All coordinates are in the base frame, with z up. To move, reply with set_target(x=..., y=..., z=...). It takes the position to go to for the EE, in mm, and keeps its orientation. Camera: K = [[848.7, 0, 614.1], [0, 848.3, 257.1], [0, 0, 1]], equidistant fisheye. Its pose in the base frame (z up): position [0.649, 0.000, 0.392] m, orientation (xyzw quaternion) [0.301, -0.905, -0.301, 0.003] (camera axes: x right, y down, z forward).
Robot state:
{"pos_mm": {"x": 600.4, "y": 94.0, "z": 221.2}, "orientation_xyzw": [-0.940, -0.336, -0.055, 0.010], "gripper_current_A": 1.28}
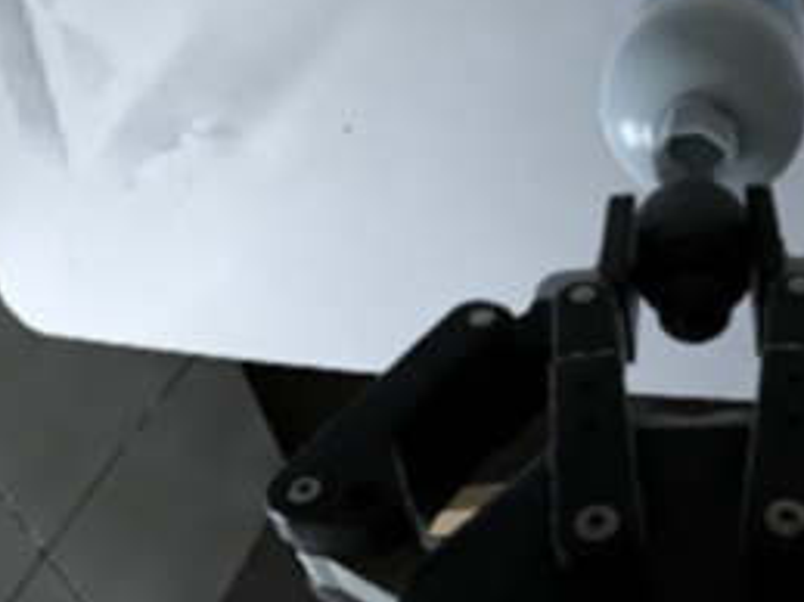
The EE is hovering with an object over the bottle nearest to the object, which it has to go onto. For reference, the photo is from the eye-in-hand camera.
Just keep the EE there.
set_target(x=600.4, y=94.0, z=221.2)

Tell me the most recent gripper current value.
1.28 A
